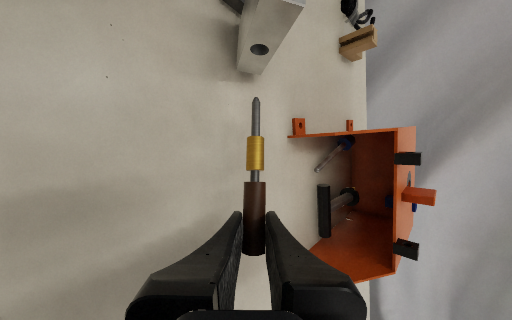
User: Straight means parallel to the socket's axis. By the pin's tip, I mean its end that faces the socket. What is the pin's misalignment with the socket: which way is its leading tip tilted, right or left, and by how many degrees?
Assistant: Left, 3 degrees
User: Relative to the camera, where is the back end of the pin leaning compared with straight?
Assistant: Toward the camera
